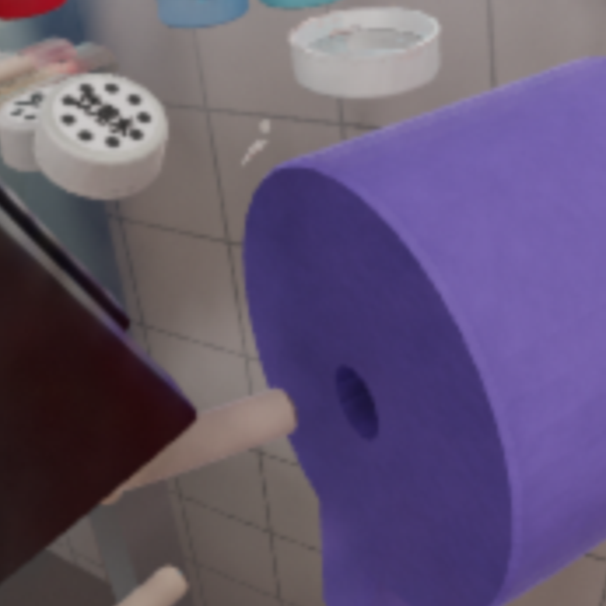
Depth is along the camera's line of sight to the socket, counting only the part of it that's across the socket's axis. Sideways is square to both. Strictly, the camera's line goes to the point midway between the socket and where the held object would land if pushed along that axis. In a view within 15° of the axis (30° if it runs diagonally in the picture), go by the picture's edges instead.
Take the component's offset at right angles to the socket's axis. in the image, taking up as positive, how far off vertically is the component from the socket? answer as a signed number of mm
+1.9 mm
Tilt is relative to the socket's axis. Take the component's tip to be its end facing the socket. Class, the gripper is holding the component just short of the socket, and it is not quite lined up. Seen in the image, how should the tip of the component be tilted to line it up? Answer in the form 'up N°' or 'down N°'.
up 3°
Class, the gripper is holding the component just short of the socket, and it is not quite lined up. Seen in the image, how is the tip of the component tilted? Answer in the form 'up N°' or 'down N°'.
down 3°
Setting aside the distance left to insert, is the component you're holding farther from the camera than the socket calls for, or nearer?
Farther
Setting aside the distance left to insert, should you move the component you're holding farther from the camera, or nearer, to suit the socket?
Nearer
